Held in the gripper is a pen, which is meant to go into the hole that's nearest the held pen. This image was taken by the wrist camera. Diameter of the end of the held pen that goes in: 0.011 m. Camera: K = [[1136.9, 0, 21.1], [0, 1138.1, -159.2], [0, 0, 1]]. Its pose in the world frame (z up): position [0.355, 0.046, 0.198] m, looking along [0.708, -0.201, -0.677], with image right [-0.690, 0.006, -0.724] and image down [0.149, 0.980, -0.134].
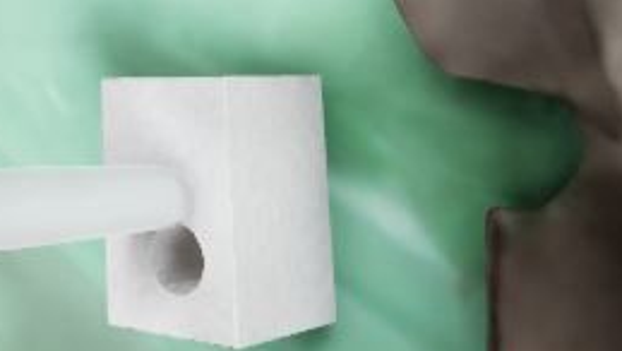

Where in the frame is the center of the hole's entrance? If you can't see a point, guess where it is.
x=176, y=258
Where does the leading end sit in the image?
x=173, y=195
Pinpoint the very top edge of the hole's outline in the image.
x=169, y=222
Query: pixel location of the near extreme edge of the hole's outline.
x=203, y=254
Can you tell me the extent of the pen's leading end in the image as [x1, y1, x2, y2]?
[153, 168, 194, 222]
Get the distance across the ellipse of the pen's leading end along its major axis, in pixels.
54 px
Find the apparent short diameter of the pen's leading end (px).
41 px
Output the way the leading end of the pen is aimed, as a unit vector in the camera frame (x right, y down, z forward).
[0.70, 0.17, 0.70]
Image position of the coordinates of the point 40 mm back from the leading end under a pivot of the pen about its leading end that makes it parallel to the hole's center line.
x=9, y=215
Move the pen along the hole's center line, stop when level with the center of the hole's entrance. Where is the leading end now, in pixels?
x=178, y=194
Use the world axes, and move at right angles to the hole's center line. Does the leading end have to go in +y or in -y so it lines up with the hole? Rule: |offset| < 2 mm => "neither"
+y
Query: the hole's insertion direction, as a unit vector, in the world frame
[0.00, 0.00, -1.00]
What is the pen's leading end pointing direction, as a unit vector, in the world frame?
[0.04, 0.03, -1.00]
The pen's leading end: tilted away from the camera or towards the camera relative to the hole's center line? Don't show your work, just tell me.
Away
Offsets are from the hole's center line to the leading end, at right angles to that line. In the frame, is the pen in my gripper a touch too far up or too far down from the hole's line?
up
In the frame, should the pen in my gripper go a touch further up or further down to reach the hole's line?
down
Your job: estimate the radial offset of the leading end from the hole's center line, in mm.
11.0 mm
